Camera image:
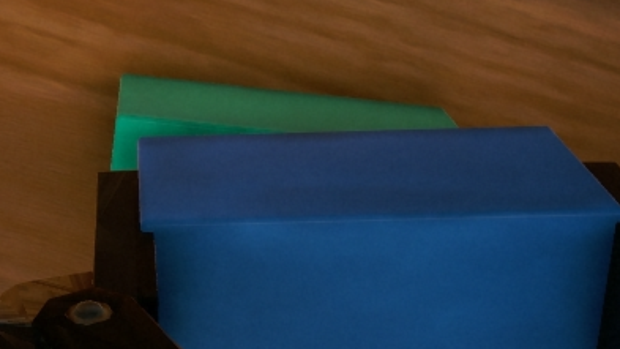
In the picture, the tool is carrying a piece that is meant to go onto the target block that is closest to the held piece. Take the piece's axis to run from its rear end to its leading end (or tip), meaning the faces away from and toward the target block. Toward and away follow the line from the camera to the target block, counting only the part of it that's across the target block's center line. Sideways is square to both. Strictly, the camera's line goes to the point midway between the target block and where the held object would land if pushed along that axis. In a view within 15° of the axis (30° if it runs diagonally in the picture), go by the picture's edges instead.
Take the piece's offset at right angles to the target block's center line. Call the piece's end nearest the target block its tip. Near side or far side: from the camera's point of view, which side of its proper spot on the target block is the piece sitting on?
Near side
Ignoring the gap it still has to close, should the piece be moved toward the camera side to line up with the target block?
No
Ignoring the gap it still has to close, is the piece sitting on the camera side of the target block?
Yes
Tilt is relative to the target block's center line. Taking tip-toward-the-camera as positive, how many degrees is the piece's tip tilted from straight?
6 degrees
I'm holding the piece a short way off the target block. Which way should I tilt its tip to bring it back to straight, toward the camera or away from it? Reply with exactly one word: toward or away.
away
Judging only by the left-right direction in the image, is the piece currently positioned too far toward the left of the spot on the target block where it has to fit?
No
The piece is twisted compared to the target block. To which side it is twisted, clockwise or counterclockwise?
Counterclockwise
